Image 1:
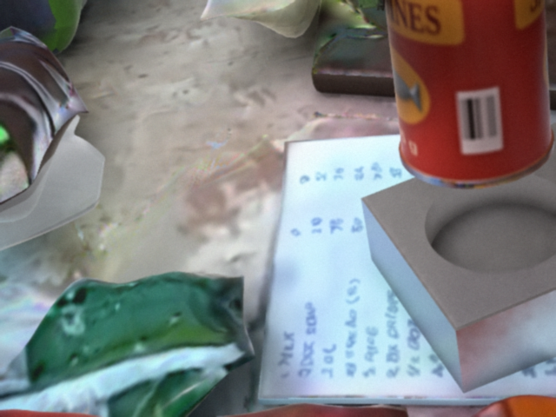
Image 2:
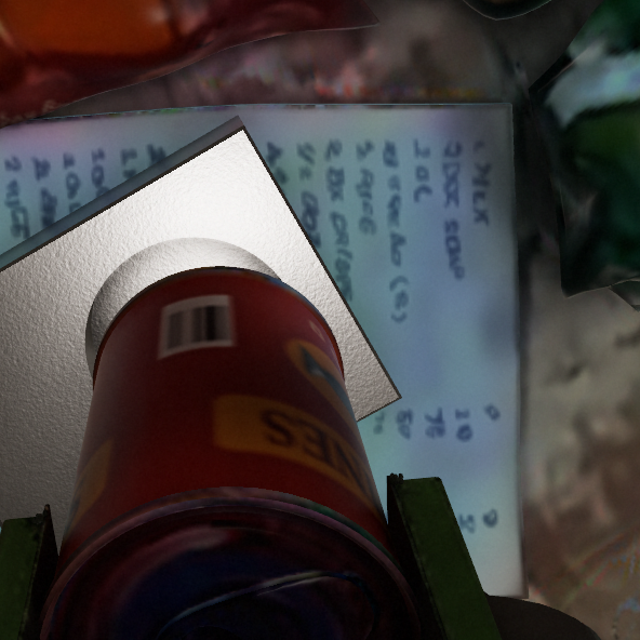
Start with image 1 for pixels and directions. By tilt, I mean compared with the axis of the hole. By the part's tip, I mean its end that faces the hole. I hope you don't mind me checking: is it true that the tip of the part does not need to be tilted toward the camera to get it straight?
Yes
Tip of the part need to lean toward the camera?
No
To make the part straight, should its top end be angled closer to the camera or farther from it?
It should be angled closer to the camera.
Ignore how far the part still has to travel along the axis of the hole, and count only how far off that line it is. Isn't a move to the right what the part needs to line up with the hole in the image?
Yes
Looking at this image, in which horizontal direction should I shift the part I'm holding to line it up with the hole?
To the right.
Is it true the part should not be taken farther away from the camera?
No
